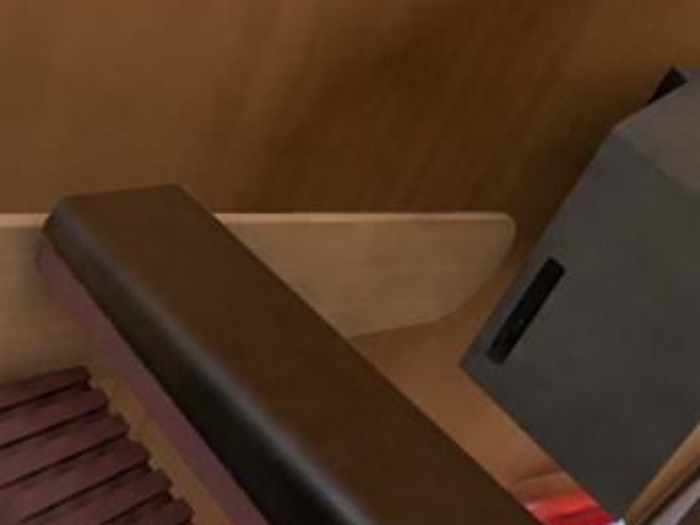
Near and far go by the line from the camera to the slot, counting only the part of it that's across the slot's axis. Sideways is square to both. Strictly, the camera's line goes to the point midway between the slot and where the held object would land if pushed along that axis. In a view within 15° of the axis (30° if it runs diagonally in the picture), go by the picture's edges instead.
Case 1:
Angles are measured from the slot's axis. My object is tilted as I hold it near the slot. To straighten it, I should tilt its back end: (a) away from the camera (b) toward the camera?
a
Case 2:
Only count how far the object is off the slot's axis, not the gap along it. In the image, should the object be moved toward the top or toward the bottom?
Bottom
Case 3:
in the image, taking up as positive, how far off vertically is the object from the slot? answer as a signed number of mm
+10.6 mm
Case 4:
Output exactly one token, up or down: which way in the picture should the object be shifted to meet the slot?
down
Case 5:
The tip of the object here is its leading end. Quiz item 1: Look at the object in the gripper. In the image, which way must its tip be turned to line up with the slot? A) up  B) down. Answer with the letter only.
A
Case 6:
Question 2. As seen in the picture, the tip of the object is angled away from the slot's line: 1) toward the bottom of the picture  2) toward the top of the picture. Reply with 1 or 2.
1
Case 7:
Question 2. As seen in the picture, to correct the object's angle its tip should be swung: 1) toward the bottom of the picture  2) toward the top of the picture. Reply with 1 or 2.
2
